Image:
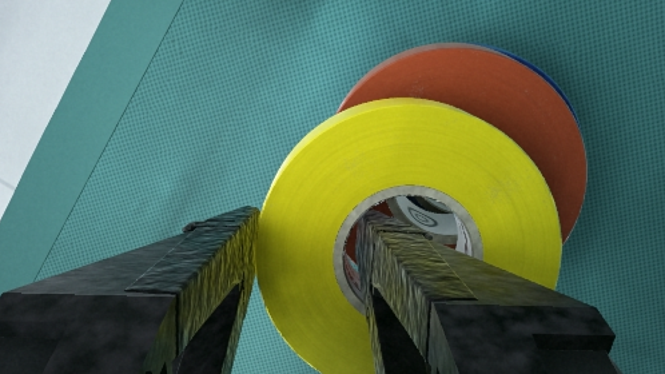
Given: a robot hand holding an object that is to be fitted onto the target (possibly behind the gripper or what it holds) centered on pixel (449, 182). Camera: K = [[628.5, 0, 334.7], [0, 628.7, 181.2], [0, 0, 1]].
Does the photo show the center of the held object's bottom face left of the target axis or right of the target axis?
Left
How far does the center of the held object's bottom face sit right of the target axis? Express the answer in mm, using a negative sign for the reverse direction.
-15.2
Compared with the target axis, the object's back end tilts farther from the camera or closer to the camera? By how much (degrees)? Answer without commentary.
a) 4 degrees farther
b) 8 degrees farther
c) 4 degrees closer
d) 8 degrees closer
c
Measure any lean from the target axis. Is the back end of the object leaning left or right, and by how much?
Right, 6°
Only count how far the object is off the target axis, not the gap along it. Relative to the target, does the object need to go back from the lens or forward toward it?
Forward toward the lens, 11.3 mm.
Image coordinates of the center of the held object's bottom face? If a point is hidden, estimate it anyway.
(400, 236)
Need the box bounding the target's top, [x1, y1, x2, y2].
[318, 47, 587, 303]
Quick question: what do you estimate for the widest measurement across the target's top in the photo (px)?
270 px
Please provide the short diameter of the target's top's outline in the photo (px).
253 px
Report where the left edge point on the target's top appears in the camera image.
(317, 197)
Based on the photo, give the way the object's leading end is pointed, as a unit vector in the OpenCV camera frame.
[0.00, -0.21, 0.98]
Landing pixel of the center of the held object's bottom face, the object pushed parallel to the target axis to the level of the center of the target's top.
(400, 225)
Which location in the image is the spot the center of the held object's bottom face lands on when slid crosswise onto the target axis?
(452, 191)
